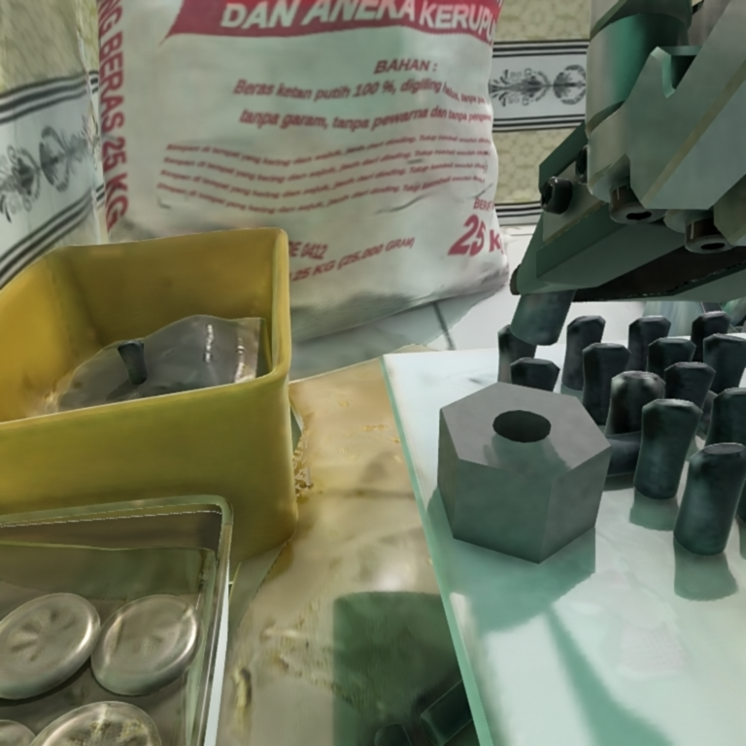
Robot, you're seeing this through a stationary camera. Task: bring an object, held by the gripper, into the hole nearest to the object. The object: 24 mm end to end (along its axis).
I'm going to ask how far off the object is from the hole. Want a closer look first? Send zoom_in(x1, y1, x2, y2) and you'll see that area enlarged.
zoom_in(450, 250, 660, 460)
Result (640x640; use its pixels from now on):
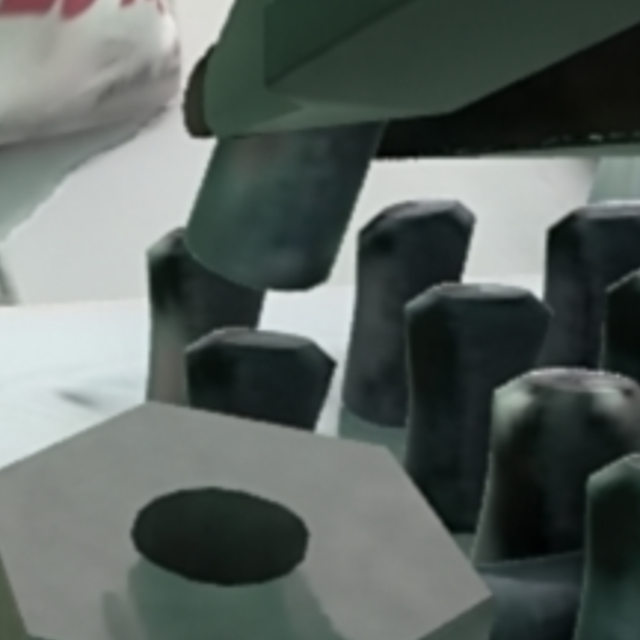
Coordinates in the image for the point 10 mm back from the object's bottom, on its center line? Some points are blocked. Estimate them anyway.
(297,139)
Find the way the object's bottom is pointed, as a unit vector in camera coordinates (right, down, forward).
[-0.19, 0.85, 0.49]
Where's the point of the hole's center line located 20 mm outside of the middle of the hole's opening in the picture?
(247,310)
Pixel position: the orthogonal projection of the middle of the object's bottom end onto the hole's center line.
(247,303)
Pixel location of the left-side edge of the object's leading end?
(180,239)
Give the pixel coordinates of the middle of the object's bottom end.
(253,260)
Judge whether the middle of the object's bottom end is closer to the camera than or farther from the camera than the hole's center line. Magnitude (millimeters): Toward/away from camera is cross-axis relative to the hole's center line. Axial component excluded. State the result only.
farther, 7 mm
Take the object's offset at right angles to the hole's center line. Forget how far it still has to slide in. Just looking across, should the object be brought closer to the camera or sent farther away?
closer
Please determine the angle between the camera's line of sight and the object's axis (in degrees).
68.1°
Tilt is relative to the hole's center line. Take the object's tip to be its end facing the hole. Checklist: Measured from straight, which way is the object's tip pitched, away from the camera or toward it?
The tip is pitched 4.4° toward the camera.
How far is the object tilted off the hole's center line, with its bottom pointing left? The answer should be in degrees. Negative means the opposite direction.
+11.7
